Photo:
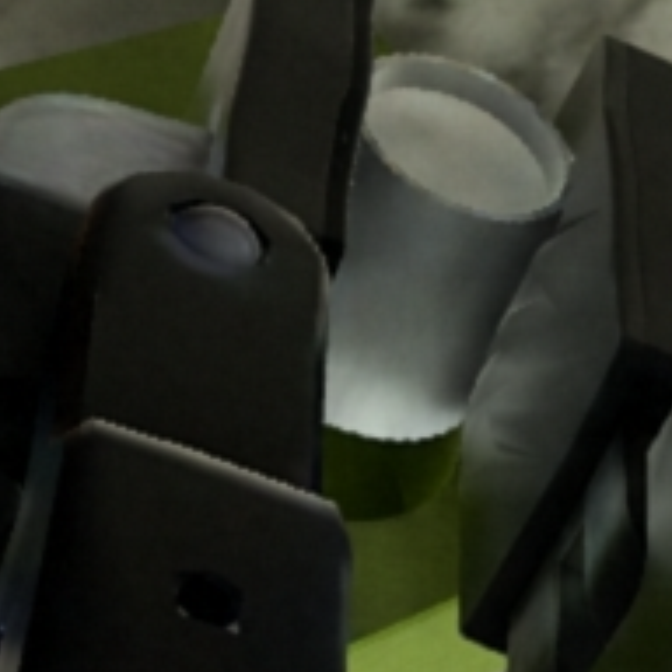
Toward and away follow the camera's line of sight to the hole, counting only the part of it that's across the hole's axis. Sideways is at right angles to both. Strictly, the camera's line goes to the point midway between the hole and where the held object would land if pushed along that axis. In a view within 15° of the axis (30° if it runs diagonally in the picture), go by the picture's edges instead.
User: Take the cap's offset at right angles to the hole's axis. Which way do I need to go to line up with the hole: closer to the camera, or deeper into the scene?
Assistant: Deeper into the scene.
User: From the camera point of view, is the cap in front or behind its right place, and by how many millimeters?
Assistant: In front, 2.6 mm
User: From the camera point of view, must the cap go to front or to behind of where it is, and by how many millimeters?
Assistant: To behind, 2.6 mm
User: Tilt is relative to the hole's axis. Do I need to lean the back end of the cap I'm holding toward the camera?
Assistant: Yes.
